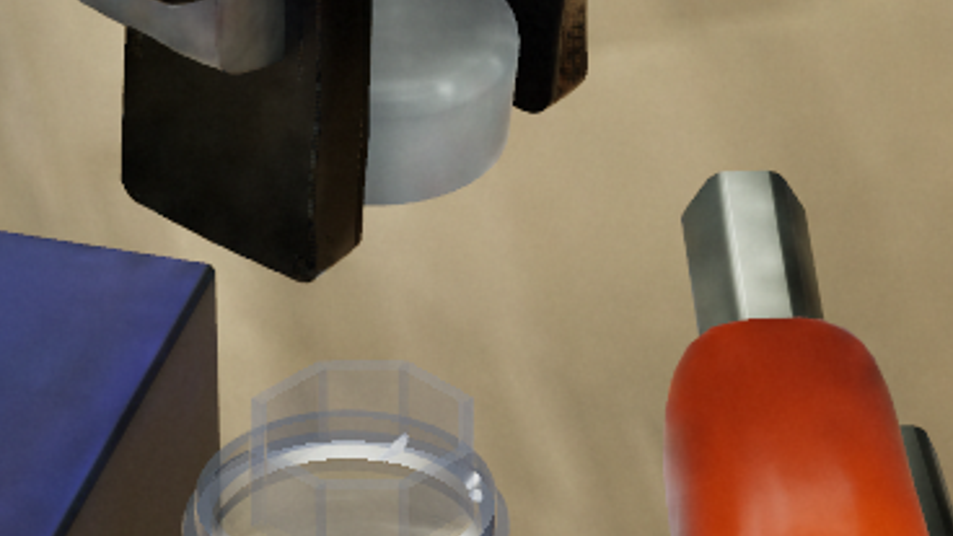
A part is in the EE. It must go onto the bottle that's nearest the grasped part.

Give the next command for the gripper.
Tilt the part's top 3° left and 3° to the far side, pivoting on its bottom. Then push it straight on.

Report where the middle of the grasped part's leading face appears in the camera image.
(359, 118)

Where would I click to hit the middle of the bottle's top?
(363, 423)

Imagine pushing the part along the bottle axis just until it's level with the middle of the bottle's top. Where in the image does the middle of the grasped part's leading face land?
(361, 424)
